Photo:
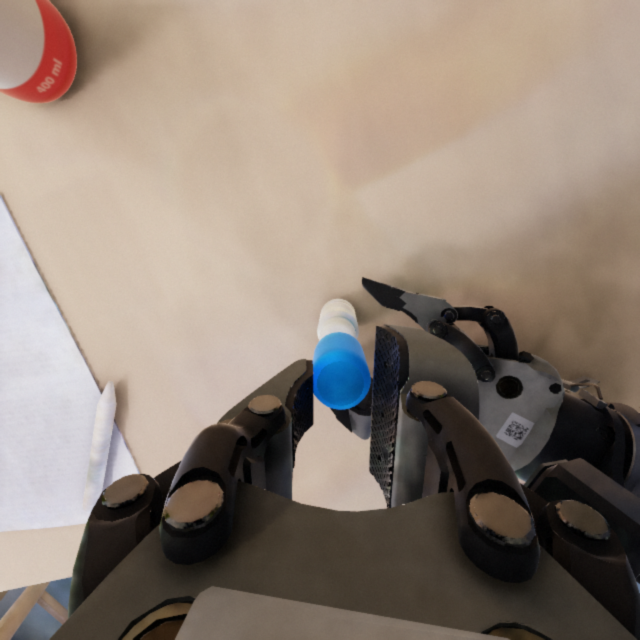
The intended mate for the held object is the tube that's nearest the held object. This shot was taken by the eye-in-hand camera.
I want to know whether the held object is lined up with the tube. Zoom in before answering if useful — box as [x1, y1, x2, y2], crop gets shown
[270, 300, 400, 430]
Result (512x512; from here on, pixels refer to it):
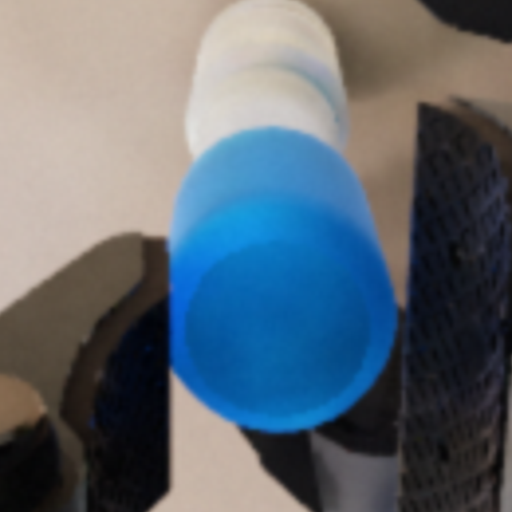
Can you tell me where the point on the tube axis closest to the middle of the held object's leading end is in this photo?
(267, 224)
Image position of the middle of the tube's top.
(267, 160)
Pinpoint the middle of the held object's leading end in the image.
(270, 220)
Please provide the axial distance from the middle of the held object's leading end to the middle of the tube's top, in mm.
25.4 mm
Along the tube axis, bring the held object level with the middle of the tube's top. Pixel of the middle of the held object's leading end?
(270, 157)
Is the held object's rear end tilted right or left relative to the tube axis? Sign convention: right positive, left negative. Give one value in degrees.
1.0
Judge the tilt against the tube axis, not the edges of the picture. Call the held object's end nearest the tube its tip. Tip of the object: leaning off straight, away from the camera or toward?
Away
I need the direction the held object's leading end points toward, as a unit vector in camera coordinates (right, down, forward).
[0.04, -0.19, 0.98]
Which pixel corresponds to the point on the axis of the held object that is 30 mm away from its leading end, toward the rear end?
(276, 307)
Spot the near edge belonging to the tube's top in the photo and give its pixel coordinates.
(267, 87)
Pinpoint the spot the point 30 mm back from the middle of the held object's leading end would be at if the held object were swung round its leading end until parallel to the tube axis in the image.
(271, 326)
